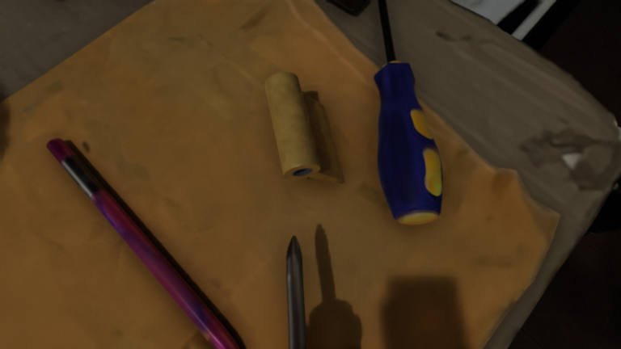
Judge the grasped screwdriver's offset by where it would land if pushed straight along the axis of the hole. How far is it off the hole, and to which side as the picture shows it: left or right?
8.5 mm to the left
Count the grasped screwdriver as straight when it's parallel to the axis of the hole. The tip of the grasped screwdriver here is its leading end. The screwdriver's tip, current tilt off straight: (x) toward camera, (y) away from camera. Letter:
y
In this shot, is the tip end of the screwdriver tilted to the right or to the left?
It's tilted to the right.
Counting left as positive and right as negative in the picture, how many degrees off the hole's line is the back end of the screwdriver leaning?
10°
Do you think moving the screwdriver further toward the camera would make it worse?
Yes
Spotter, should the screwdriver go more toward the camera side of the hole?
No
